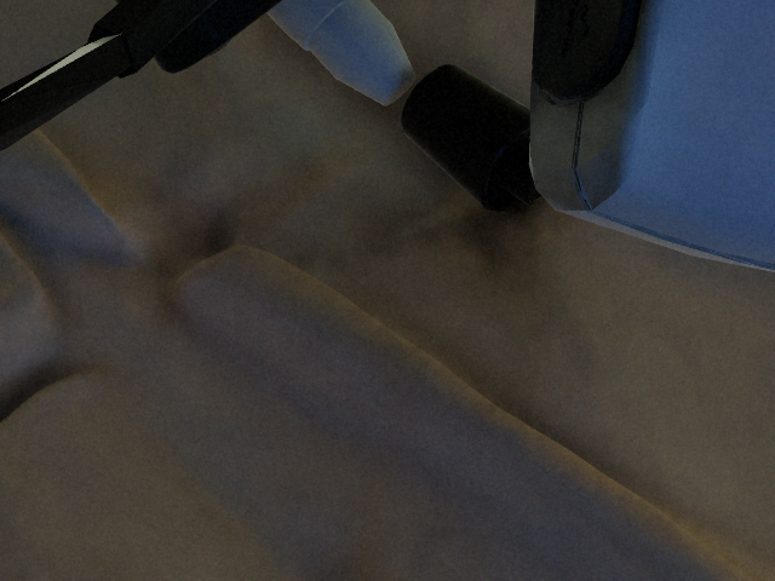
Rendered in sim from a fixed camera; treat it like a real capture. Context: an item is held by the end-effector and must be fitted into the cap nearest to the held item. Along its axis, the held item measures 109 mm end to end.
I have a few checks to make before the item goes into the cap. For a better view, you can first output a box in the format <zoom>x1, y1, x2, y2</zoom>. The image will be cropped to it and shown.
<zoom>300, 0, 510, 210</zoom>
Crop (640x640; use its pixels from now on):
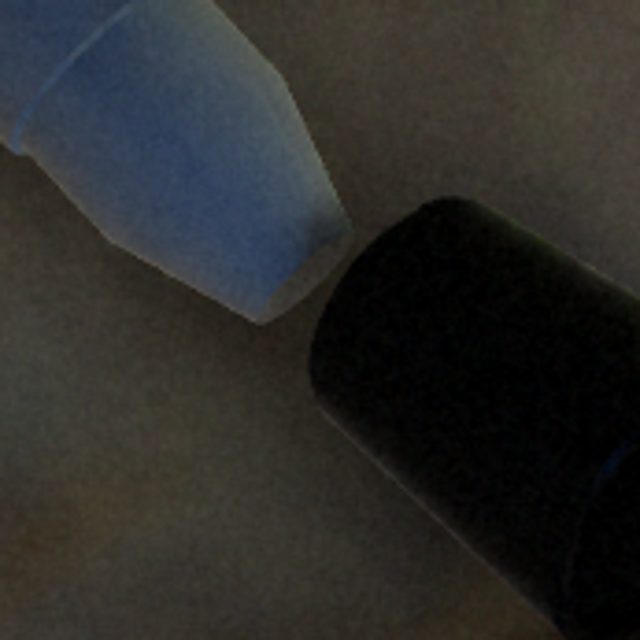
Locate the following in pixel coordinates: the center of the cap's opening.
(401, 307)
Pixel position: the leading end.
(305, 278)
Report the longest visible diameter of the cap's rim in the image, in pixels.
243
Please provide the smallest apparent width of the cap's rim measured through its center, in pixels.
122
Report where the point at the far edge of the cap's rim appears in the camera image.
(450, 344)
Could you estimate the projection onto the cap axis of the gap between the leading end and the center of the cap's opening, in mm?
6.0
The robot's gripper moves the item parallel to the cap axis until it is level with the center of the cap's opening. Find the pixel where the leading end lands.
(373, 330)
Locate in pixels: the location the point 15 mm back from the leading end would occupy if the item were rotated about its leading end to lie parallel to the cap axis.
(138, 151)
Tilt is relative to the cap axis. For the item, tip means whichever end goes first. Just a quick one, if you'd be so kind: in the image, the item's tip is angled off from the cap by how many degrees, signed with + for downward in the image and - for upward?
+10.0°
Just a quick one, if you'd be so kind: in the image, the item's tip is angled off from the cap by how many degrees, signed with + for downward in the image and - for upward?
+10.0°
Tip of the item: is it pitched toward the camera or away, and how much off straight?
Away, 19.6°
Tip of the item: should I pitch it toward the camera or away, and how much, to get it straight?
Toward, 19.6°
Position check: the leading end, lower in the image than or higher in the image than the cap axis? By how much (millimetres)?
2.1 mm lower
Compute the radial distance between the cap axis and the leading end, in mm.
2.3
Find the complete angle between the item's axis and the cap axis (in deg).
21.9
